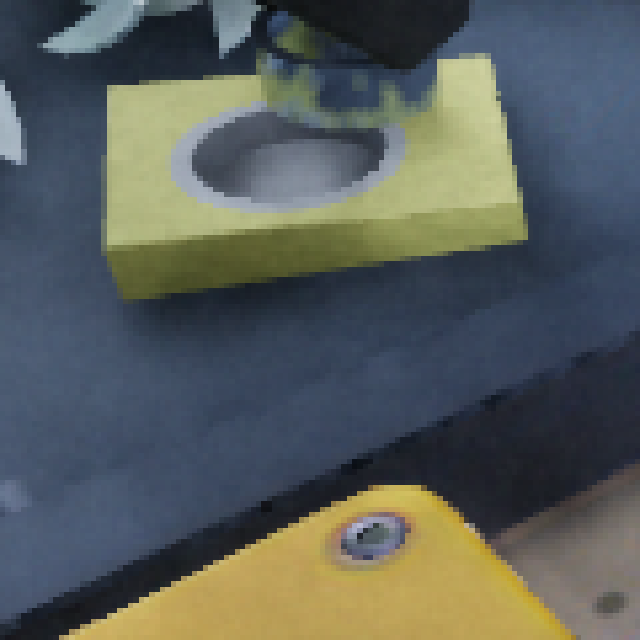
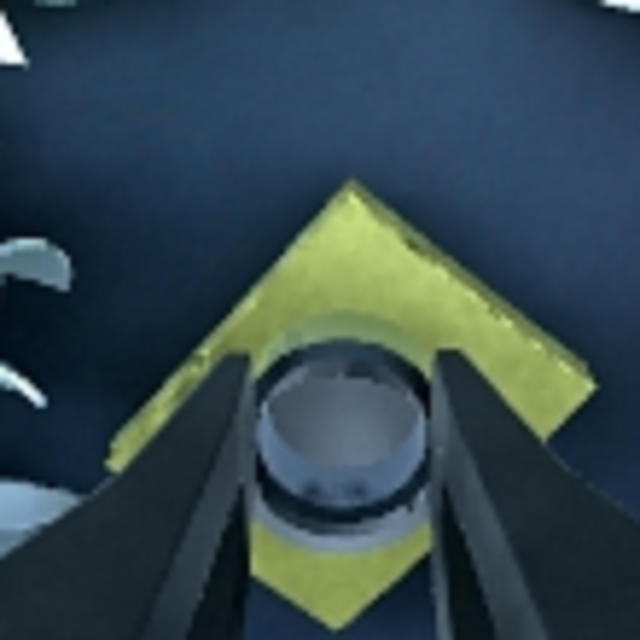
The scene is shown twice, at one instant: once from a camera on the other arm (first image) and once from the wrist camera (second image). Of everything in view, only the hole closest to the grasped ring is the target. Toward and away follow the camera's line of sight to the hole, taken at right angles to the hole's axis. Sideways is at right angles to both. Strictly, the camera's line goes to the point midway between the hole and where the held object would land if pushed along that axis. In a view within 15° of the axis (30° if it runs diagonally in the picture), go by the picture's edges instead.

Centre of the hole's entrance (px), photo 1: (291, 152)
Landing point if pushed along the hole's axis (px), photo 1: (361, 119)
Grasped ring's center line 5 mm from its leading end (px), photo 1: (349, 62)
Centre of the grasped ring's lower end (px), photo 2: (344, 399)
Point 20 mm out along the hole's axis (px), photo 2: (329, 538)
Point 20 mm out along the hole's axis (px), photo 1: (259, 44)
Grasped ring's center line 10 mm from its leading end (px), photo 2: (342, 430)
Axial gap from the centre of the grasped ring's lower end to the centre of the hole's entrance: 6.1 mm
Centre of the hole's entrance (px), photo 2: (339, 459)

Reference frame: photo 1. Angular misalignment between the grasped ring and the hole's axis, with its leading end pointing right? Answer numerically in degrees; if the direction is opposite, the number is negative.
-4

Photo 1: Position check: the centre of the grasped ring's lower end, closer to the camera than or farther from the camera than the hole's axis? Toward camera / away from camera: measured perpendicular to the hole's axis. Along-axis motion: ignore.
Farther

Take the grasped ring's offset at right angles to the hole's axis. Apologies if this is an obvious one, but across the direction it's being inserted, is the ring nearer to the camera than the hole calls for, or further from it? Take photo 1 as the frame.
further
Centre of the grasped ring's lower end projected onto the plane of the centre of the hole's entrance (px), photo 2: (346, 380)
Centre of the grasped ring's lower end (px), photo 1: (353, 88)
